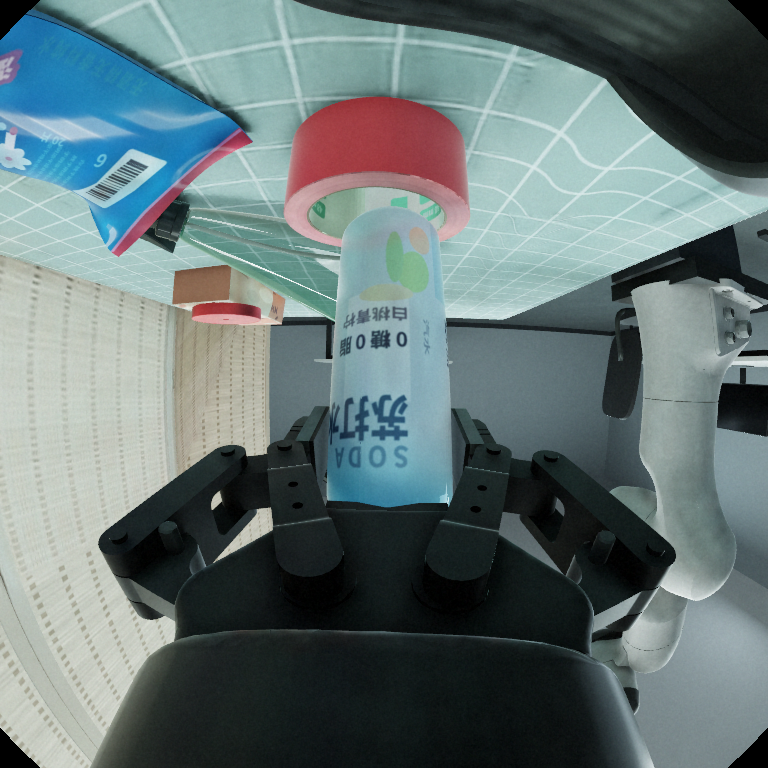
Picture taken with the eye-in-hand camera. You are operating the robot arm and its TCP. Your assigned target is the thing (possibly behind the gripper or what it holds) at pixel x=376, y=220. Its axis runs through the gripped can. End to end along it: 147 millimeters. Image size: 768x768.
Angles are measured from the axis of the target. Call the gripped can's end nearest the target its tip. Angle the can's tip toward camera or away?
toward
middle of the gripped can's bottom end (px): [390, 232]
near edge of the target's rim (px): [375, 187]
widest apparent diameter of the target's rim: 135 px
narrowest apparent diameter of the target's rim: 55 px
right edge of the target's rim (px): [443, 222]
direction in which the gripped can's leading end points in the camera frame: [0.01, -0.96, 0.29]
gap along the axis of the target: 8 mm
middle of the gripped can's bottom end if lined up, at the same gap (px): [376, 232]
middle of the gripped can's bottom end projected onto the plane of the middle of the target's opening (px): [390, 220]
